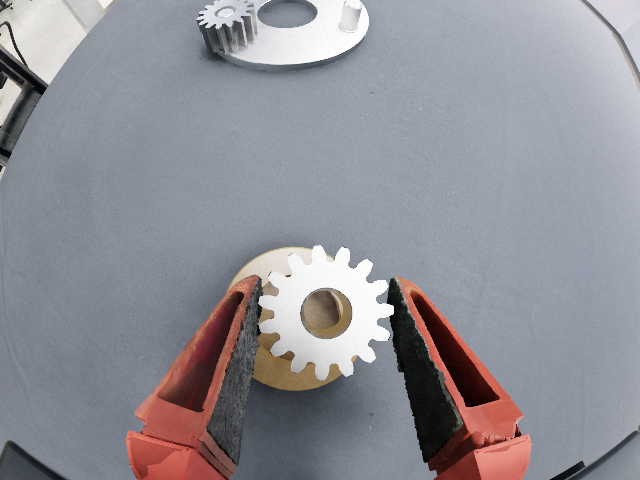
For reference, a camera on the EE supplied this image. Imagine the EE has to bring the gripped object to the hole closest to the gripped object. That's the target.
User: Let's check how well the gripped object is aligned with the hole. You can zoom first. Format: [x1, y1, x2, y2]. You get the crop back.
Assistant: [230, 200, 440, 410]
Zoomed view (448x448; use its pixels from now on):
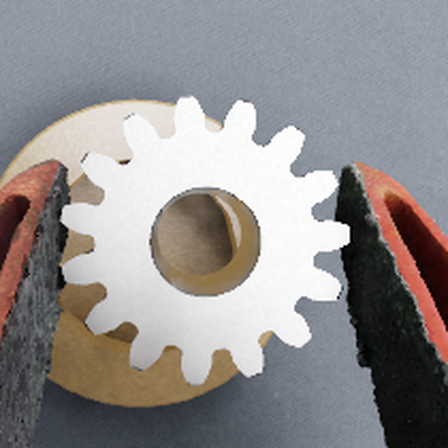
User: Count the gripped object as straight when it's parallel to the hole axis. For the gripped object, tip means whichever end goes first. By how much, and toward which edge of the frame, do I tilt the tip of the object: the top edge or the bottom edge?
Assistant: 3.2° toward the top edge
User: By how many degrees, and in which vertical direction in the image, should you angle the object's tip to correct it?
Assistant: 3.2° up
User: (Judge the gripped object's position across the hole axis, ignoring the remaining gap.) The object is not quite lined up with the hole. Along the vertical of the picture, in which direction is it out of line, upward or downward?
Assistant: Upward
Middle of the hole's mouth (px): (137, 259)
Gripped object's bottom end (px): (199, 234)
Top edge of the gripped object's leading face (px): (198, 119)
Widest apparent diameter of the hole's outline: 201 px
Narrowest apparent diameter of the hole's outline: 194 px
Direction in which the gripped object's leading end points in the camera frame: [-0.03, 0.20, 0.98]
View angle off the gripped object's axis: 3.3 degrees
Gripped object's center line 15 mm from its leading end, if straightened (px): (207, 243)
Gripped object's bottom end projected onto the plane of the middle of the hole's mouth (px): (186, 220)
